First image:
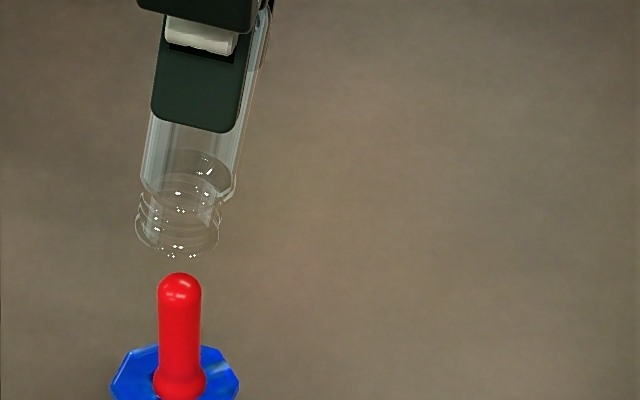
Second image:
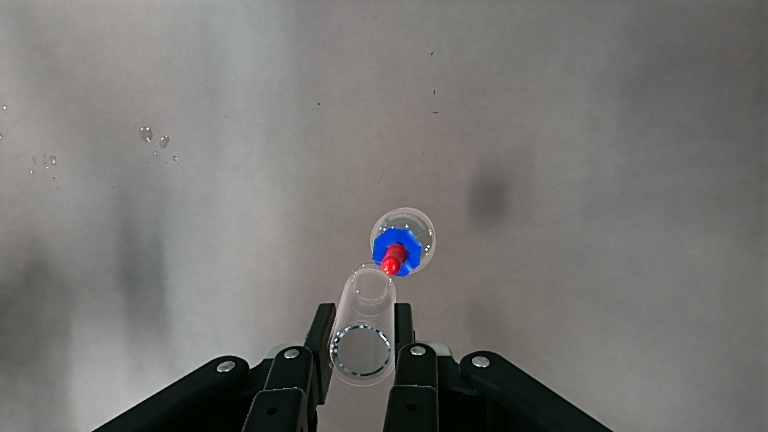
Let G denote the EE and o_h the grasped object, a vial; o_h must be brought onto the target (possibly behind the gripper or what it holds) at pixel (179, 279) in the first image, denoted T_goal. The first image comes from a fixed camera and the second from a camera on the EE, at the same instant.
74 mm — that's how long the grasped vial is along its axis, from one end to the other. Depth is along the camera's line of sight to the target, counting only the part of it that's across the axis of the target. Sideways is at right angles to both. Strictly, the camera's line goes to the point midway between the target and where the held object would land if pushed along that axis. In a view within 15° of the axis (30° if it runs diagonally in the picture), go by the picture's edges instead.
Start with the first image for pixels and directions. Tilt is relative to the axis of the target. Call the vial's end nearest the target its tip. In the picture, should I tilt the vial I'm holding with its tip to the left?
No

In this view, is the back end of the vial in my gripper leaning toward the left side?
No

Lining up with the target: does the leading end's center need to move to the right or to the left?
right

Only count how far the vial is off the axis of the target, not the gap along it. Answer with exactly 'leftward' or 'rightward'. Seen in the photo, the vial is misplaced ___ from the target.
leftward

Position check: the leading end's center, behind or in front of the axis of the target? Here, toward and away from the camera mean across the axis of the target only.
in front

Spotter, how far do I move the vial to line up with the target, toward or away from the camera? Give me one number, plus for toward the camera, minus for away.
-7 mm

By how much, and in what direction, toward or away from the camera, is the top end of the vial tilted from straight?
5° away from the camera

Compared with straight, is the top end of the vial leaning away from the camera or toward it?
Away
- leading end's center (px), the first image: (176, 234)
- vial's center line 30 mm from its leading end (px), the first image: (193, 144)
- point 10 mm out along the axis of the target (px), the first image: (179, 254)
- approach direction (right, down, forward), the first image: [-0.04, 0.74, 0.67]
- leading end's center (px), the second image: (371, 279)
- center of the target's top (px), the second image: (389, 267)
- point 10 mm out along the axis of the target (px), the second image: (387, 271)
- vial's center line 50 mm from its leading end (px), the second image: (365, 323)
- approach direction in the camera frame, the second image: [0.14, -0.09, 0.99]
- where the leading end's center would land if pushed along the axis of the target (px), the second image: (378, 269)
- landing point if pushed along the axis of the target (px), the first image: (176, 298)
